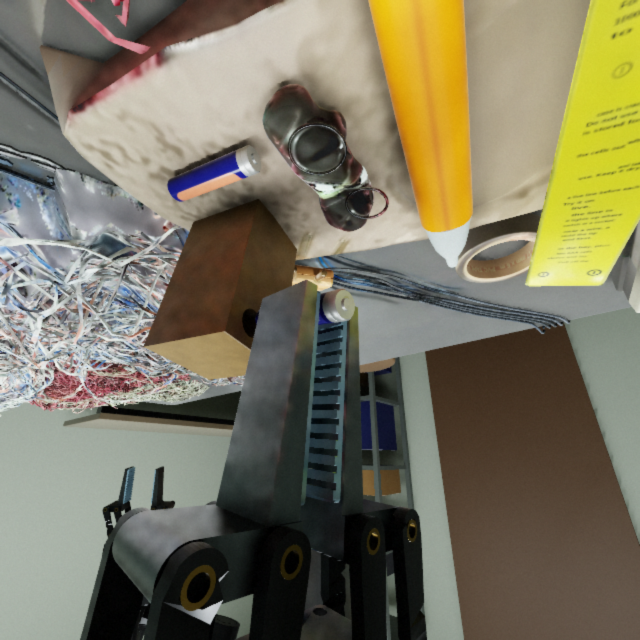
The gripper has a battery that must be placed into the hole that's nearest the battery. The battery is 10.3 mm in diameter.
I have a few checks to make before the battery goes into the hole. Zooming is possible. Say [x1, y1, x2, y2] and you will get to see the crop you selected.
[200, 270, 300, 370]
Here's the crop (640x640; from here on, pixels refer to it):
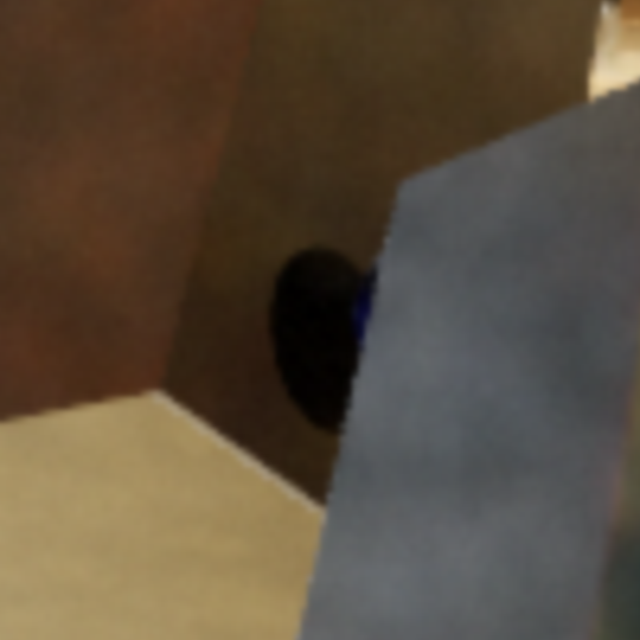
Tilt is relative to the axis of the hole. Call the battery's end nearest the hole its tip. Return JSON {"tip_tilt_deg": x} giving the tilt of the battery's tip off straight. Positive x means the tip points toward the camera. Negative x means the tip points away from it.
{"tip_tilt_deg": -22}
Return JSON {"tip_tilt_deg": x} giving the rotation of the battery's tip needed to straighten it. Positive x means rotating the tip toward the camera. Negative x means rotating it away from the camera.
{"tip_tilt_deg": 22}
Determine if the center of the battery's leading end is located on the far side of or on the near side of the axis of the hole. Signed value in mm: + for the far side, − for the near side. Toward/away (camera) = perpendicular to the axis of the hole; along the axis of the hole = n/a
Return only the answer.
0.6
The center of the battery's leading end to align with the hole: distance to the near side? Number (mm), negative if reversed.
0.6
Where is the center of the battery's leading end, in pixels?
[418, 322]
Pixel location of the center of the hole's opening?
[332, 340]
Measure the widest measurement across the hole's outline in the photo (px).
193
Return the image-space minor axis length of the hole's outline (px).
113
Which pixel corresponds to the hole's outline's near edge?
[273, 352]
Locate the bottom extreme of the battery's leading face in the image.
[434, 401]
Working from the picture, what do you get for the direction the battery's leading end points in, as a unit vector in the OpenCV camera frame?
[-0.70, 0.12, 0.71]
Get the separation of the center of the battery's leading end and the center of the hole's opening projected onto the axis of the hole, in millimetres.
6.3
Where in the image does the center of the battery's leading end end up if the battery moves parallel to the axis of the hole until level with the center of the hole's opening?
[337, 338]
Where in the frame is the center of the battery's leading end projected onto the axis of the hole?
[413, 324]
